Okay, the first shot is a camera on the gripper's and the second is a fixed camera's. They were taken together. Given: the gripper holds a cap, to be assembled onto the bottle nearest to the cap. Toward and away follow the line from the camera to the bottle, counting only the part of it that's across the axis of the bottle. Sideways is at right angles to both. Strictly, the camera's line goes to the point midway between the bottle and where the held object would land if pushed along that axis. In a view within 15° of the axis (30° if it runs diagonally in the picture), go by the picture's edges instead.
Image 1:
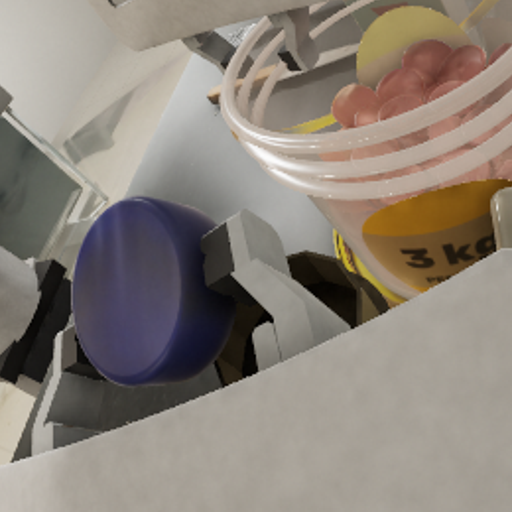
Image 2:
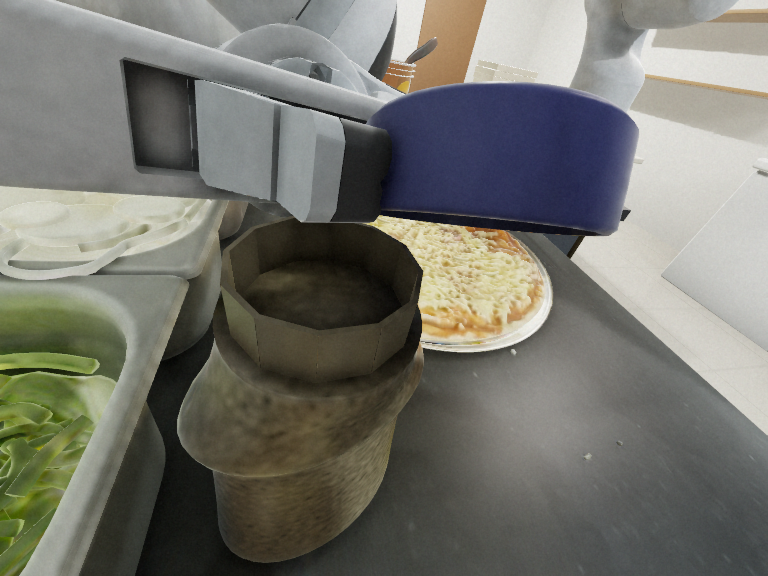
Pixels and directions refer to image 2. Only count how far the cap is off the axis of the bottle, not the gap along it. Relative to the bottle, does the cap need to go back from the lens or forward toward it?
Forward toward the lens, 7.3 mm.
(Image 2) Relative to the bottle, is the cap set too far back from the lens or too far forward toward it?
Too far back from the lens, 7.3 mm.
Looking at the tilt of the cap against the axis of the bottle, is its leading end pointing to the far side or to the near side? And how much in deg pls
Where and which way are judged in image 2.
Near side, 27 deg
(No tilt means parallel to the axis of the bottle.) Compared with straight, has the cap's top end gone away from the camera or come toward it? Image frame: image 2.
Away
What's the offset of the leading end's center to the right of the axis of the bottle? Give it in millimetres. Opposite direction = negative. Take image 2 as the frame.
33.2
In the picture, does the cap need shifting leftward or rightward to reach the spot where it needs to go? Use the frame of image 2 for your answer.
It needs shifting leftward.
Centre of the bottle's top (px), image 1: (281, 323)
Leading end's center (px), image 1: (169, 293)
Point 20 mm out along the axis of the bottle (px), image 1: (246, 289)
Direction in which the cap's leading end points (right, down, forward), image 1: [0.71, 0.13, 0.69]
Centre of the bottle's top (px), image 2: (328, 261)
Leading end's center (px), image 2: (473, 223)
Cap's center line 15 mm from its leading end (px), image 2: (483, 158)
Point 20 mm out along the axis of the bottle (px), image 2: (334, 186)
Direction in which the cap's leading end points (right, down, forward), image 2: [-0.11, 0.98, 0.19]
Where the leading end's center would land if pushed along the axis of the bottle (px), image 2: (453, 274)
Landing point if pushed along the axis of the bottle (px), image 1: (198, 316)
